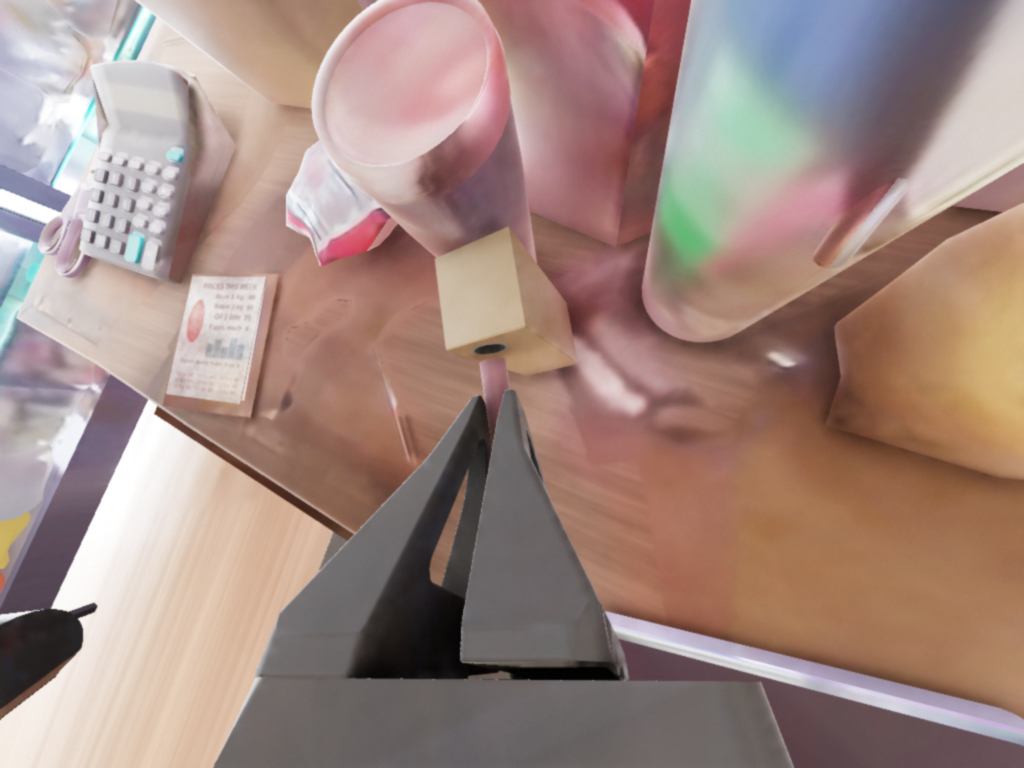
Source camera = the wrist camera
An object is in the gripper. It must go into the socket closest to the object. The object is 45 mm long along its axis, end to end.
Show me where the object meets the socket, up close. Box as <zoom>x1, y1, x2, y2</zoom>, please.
<zoom>420, 320, 520, 420</zoom>
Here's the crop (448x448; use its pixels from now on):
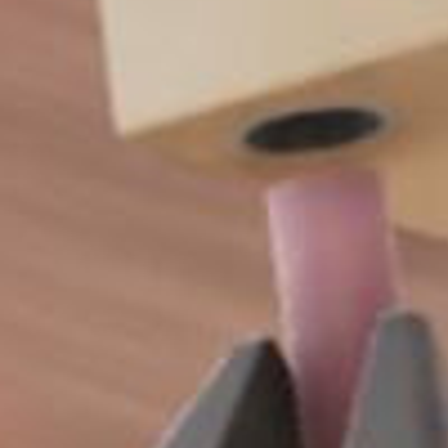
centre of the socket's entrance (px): (313, 131)
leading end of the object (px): (325, 186)
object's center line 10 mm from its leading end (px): (342, 302)
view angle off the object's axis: 76 deg
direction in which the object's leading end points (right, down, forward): [-0.15, -0.97, 0.16]
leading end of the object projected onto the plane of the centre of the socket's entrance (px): (319, 146)
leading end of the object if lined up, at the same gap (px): (319, 172)
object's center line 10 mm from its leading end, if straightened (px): (342, 302)
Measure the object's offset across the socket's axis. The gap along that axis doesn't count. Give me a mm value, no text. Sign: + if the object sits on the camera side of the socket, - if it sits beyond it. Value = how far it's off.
-4.7
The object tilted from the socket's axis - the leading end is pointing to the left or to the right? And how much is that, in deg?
0 deg
